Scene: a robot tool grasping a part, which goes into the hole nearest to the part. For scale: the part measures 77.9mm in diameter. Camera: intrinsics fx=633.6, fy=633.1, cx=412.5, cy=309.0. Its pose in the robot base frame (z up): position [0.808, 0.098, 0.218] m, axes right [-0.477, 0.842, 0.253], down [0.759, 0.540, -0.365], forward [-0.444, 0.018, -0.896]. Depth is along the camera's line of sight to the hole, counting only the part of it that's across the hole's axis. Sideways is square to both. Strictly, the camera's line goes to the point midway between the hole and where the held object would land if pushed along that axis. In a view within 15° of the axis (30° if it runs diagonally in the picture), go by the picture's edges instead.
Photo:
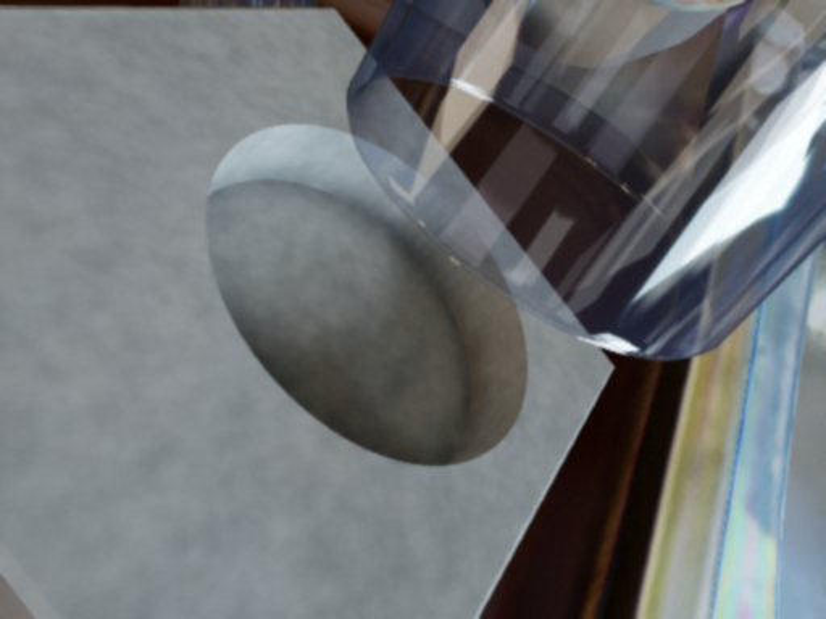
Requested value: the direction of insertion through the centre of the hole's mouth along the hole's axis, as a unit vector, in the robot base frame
[0.39, -0.25, -0.89]
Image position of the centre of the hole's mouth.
x=391, y=278
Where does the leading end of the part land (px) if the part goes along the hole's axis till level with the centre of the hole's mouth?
x=417, y=297
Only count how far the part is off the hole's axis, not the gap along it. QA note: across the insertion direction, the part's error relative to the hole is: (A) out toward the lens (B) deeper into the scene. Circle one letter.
B
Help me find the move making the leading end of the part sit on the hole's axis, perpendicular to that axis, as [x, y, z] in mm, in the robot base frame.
[0.6, -6.8, 2.2]
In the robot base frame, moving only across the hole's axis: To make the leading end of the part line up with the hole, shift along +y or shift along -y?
-y
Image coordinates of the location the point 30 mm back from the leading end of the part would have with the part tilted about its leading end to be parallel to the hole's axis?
x=685, y=82
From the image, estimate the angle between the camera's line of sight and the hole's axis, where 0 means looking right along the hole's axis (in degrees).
52°
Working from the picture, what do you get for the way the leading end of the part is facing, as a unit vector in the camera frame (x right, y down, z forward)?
[-0.46, 0.68, 0.57]
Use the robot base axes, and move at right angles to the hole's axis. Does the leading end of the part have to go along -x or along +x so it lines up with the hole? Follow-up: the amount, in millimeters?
+x, 0.6 mm
